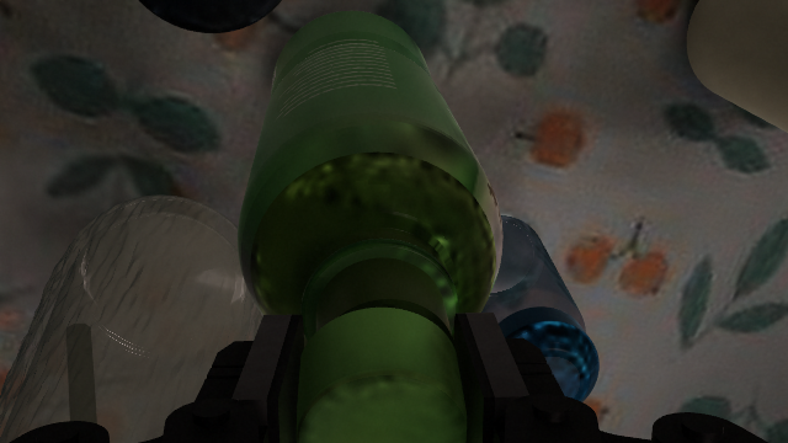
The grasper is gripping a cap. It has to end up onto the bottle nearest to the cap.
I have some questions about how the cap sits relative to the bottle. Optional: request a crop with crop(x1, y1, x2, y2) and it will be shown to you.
crop(190, 113, 520, 443)
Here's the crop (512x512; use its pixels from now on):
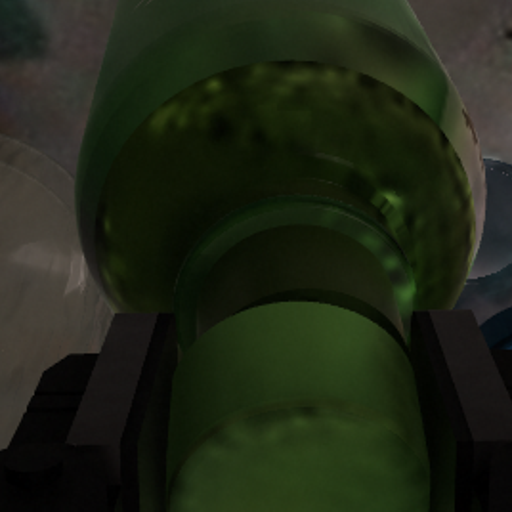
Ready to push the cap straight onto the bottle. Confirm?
No. Swing the cap's rear end 6.6° toward the camera, pivoting on its leading end. Shift the cap 1.6 mm right. Then slide it straight on.
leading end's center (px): (293, 401)
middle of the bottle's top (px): (305, 385)
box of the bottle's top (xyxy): [195, 288, 413, 474]
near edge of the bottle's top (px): (294, 288)
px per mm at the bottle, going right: 8.4
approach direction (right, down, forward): [-0.08, -0.40, 0.92]
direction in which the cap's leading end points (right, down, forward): [-0.06, -0.50, 0.86]
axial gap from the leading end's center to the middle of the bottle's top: 2.7 mm
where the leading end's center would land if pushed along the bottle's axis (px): (291, 388)
